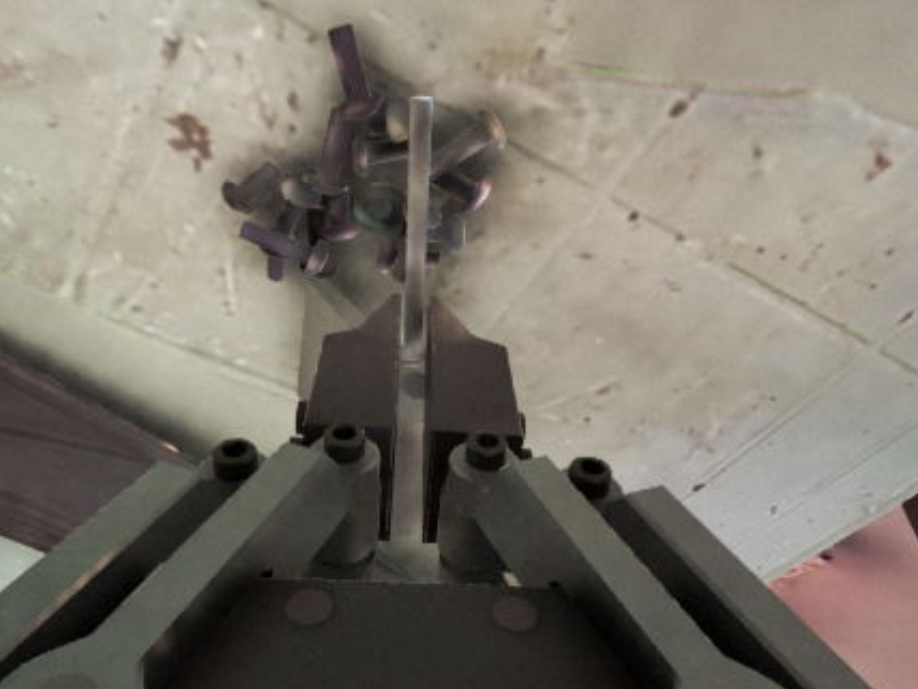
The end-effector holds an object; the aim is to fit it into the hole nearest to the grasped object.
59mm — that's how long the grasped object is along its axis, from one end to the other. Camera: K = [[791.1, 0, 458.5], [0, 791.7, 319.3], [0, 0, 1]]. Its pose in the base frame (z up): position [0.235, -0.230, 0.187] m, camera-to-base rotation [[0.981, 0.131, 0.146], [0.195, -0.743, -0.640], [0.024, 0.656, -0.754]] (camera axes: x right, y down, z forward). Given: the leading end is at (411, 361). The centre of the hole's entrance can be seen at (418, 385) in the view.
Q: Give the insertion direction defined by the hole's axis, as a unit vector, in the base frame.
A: [0.00, -1.00, 0.00]
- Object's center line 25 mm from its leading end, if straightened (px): (431, 269)

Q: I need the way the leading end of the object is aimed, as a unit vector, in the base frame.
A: [0.13, -0.99, 0.03]
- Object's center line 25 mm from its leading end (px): (414, 265)
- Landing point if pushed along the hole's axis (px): (406, 384)

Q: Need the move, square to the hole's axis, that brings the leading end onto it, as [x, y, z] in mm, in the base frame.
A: [2.8, 0.0, -0.2]
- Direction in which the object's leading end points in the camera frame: [-0.06, 0.78, 0.63]
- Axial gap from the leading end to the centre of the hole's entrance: 7 mm

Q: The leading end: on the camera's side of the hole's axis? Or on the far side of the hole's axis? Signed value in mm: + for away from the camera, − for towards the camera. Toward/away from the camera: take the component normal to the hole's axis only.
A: -1

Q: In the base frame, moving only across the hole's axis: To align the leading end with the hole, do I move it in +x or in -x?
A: +x

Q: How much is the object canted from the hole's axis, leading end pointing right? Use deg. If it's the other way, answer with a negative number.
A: 7.7

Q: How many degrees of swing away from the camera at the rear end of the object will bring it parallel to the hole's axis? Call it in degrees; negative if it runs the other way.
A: -1.0
